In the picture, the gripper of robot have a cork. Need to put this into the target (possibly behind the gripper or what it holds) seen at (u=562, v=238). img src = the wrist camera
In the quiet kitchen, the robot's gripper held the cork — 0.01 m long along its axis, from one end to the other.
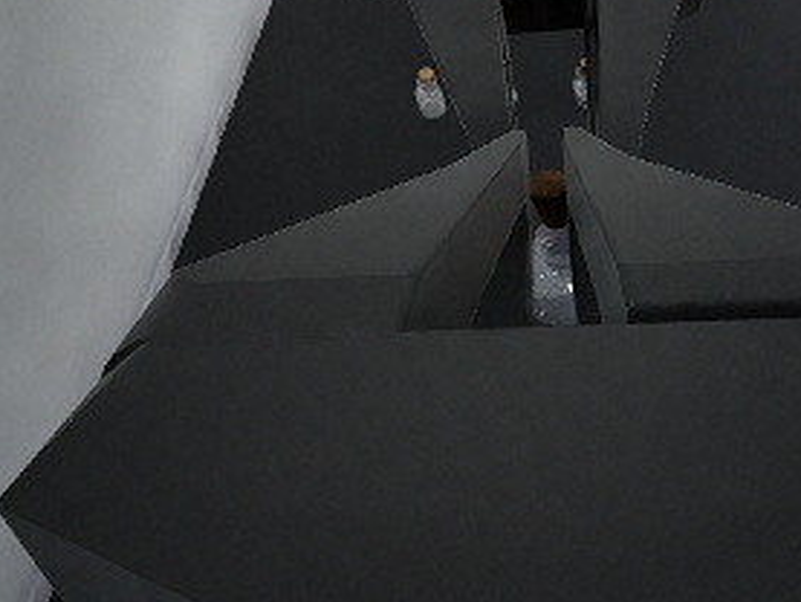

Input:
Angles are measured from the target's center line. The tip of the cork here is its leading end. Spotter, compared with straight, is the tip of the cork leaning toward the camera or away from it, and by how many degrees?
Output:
Toward the camera, 10°
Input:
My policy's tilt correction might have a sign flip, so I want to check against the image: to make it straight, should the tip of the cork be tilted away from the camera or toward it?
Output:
The tip should be tilted away from the camera.
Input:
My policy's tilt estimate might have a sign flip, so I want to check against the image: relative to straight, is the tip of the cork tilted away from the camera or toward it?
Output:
The tip is tilted toward the camera.
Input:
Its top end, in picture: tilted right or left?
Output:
left
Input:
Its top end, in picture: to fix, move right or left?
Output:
right
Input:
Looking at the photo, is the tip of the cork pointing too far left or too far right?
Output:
It's pointing too far right.
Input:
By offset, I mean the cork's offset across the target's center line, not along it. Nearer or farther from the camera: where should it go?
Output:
nearer
